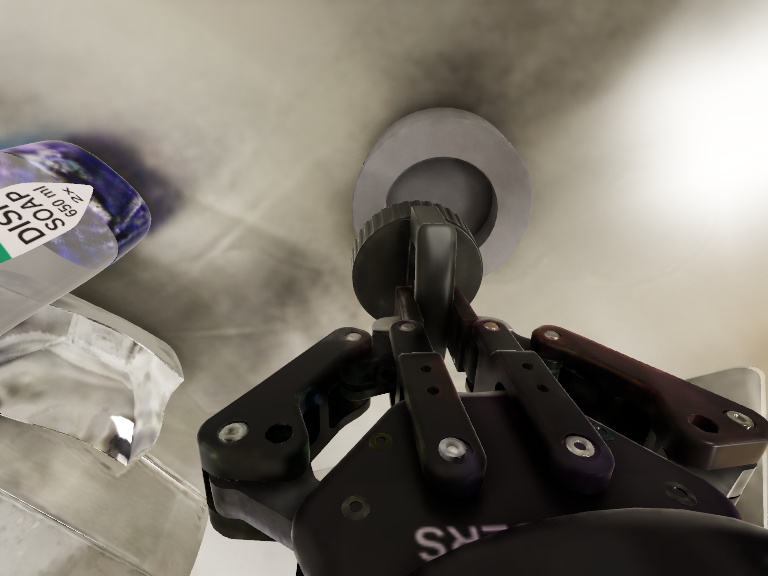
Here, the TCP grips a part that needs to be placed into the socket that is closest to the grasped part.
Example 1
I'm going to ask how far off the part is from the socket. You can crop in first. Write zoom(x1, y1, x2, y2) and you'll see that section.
zoom(290, 100, 570, 380)
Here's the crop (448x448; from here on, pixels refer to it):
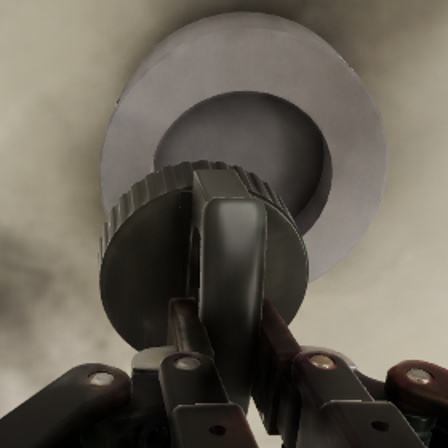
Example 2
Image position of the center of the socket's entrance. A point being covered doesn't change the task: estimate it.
x=239, y=183
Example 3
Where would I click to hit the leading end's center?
x=196, y=255
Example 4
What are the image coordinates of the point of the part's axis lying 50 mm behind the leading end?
x=218, y=335
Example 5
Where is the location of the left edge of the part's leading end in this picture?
x=98, y=267
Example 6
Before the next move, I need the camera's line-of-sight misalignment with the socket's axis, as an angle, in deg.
22.3°
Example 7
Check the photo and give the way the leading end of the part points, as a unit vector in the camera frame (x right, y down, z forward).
[-0.06, -0.51, 0.86]
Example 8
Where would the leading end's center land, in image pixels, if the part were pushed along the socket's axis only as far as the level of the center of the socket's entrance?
x=197, y=210
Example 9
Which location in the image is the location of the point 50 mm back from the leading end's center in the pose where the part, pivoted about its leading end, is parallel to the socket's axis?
x=194, y=341
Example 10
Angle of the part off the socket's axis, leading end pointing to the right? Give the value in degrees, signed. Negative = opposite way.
-7.9
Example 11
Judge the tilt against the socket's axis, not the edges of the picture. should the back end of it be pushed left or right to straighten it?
left
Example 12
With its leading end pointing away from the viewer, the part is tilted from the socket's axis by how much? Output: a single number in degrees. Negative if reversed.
1.5
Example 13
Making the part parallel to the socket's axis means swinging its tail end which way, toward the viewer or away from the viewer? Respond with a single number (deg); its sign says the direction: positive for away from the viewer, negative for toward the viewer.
1.5
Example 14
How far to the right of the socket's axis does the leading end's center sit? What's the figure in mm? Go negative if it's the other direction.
-17.1
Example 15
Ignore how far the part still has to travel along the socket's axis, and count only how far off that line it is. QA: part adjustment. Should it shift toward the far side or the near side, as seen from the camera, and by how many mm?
Near side, 10.5 mm
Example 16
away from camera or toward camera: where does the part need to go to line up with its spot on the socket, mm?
toward camera, 10.5 mm
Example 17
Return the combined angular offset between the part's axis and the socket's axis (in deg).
8.1°
